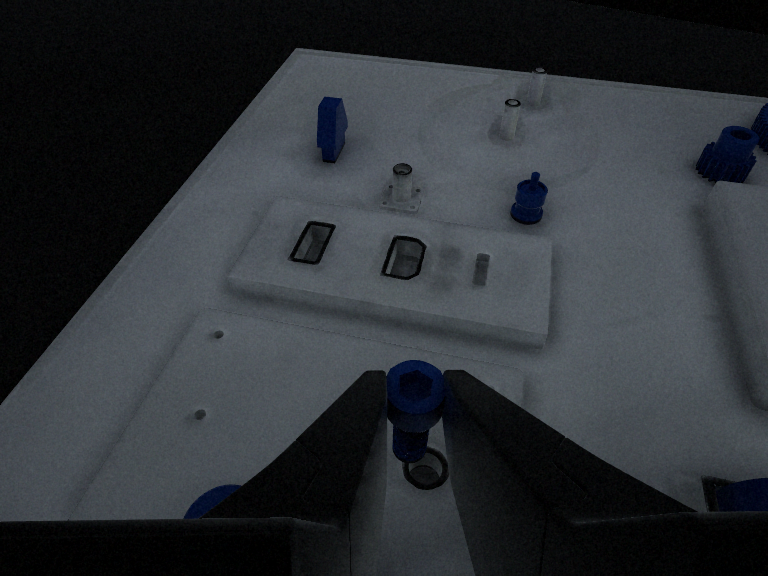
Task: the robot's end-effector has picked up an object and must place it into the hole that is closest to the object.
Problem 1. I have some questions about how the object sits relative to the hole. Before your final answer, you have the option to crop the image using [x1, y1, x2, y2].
[300, 316, 560, 576]
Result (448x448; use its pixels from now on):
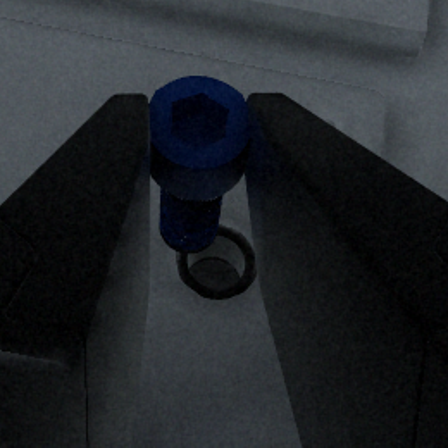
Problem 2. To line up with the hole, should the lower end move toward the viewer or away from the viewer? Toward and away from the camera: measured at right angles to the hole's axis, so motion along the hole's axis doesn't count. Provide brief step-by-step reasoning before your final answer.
Lower end at [188, 227], hole at [216, 260]
Gap along the axis ≈ 24.1 mm
Pushed straight in, it lands at [183, 299]
Its miss has a component of 42.3 px toward the viewer
Scale that way ≈ 6.18 px/mm
Offset = 42.3 / 6.18 = 6.8 mm
Answer: Away
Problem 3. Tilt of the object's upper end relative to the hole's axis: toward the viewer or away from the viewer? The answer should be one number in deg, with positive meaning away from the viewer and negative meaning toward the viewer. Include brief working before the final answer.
If it were straight, the object would be seen about 26° from end-on
It's seen about 25° from end-on
Its upper end leans 26 - 25 = 1° toward the viewer, so its lower end points away from the viewer
Answer: -1
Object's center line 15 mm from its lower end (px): [193, 174]
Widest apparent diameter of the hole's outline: 59 px
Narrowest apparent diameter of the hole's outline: 54 px
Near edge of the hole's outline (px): [213, 289]
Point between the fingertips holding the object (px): [188, 135]
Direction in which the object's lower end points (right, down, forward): [-0.01, 0.66, 0.75]
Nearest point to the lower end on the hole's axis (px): [225, 185]
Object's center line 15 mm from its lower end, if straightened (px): [192, 170]
